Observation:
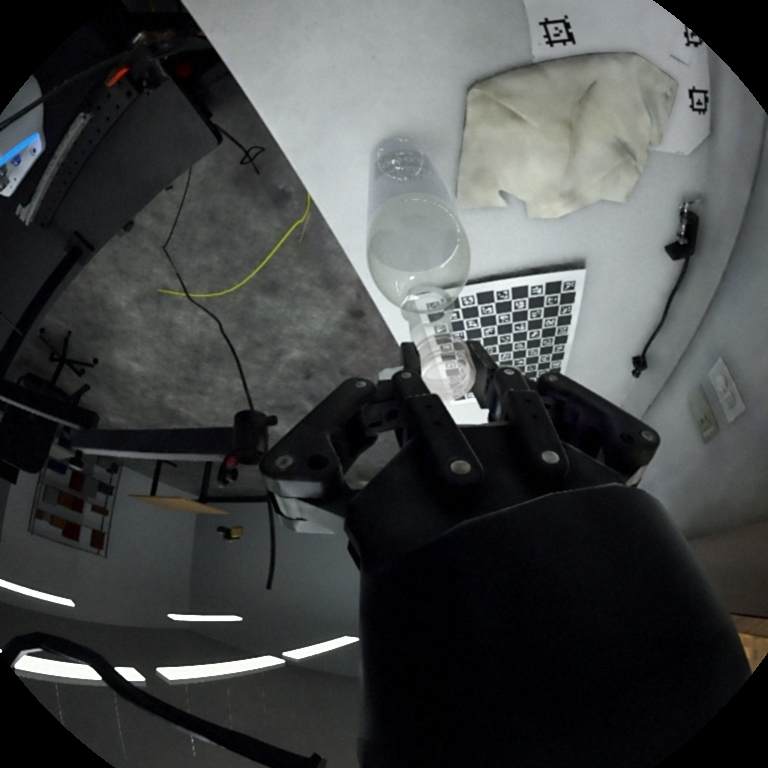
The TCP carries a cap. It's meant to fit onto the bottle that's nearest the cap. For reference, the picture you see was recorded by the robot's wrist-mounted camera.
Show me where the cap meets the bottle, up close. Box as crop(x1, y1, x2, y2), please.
crop(370, 290, 510, 430)
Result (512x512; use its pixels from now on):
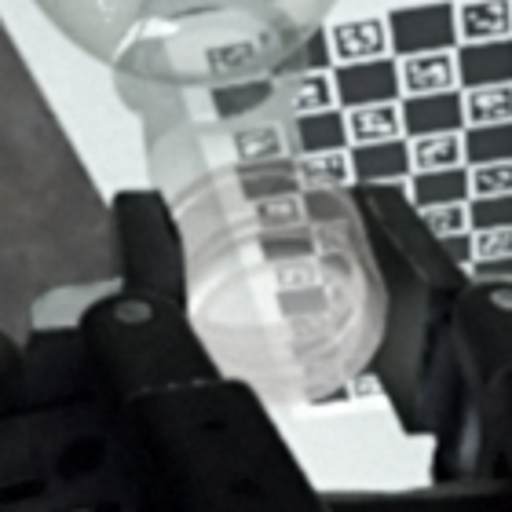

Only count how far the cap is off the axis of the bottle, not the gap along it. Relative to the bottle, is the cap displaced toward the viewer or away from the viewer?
Away from the viewer

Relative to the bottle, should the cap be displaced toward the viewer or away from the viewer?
Toward the viewer

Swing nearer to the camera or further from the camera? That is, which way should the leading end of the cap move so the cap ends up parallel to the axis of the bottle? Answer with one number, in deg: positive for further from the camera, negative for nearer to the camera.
-15

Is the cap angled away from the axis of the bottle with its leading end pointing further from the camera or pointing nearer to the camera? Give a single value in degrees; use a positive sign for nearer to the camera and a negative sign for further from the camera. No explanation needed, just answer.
-15

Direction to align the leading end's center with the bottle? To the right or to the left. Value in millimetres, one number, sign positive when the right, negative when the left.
-2.9

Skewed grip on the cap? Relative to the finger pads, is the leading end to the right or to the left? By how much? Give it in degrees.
0 degrees
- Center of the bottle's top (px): (211, 75)
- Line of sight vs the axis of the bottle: 45 degrees
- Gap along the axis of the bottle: 29.6 mm
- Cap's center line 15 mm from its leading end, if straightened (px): (270, 332)
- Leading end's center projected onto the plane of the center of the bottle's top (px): (234, 99)
